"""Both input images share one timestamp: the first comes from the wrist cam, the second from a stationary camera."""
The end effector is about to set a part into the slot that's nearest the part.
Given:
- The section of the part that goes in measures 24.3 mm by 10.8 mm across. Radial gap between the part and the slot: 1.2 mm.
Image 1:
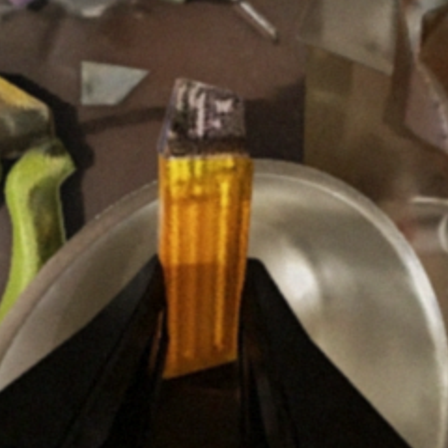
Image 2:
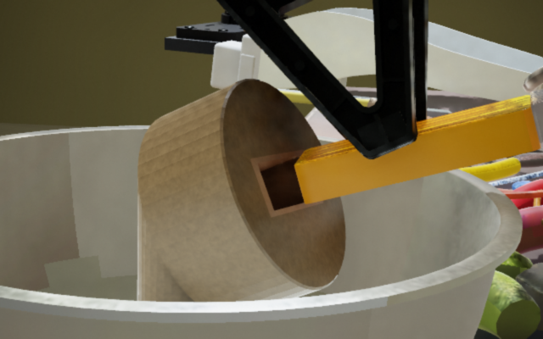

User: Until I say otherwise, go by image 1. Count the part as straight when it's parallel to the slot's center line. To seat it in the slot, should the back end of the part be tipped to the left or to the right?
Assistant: right

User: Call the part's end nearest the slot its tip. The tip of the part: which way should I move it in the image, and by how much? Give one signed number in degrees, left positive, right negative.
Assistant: 14°

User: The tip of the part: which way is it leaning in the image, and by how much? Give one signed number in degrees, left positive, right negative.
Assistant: -14°

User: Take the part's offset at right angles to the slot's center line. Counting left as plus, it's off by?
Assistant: 3 mm

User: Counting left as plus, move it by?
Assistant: -3 mm

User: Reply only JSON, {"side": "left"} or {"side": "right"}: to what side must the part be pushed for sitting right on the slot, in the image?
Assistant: {"side": "right"}

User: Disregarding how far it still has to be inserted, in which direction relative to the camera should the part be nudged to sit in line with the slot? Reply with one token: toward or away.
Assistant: away

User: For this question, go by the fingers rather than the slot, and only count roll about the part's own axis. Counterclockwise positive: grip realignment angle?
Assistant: -19°

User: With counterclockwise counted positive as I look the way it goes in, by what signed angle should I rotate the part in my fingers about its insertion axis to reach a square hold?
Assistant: -19°

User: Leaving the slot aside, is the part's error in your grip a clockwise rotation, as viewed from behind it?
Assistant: No

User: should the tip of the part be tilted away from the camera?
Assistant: yes

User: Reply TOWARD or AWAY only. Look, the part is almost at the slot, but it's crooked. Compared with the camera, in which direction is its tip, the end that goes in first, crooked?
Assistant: TOWARD

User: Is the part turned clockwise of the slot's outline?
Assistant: No.

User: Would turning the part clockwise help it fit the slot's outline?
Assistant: Yes.
